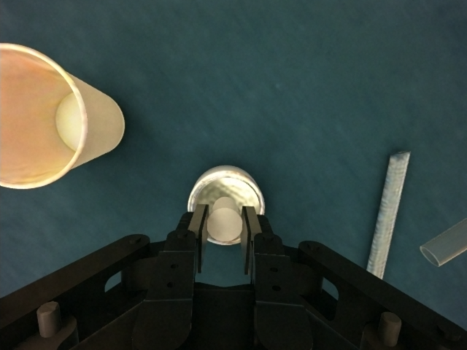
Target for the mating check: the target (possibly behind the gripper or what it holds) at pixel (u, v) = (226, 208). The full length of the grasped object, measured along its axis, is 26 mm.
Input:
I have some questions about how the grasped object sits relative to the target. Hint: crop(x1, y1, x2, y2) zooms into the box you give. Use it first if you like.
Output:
crop(140, 110, 310, 280)
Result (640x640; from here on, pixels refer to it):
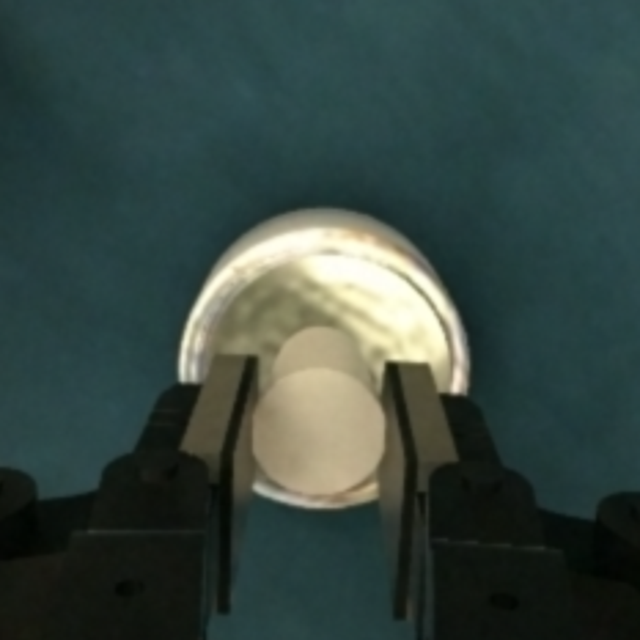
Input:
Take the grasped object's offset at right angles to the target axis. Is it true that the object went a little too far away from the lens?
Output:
No
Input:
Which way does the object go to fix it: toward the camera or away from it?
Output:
Away from the camera, 11 mm.
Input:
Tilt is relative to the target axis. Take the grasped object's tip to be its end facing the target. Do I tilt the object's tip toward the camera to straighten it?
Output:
No.
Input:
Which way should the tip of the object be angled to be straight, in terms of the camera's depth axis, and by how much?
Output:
Away from the camera, 7°
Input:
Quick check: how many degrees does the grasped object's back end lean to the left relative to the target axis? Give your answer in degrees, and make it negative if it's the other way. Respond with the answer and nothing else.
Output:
1
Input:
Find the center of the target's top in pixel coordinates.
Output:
[325, 371]
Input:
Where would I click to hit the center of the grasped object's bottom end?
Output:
[320, 365]
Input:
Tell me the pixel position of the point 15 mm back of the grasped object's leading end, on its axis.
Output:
[319, 403]
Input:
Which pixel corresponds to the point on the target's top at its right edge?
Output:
[456, 364]
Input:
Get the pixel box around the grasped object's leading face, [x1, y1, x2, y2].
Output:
[276, 324, 364, 406]
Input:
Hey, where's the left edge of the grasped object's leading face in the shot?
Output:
[276, 367]
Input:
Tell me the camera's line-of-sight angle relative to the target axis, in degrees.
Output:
17
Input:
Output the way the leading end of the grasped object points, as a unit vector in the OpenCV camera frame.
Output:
[-0.02, -0.28, 0.96]
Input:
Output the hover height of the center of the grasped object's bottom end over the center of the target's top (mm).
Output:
32
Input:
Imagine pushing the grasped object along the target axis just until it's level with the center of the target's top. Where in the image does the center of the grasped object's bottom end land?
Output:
[318, 322]
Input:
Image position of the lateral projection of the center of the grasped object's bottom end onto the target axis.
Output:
[328, 424]
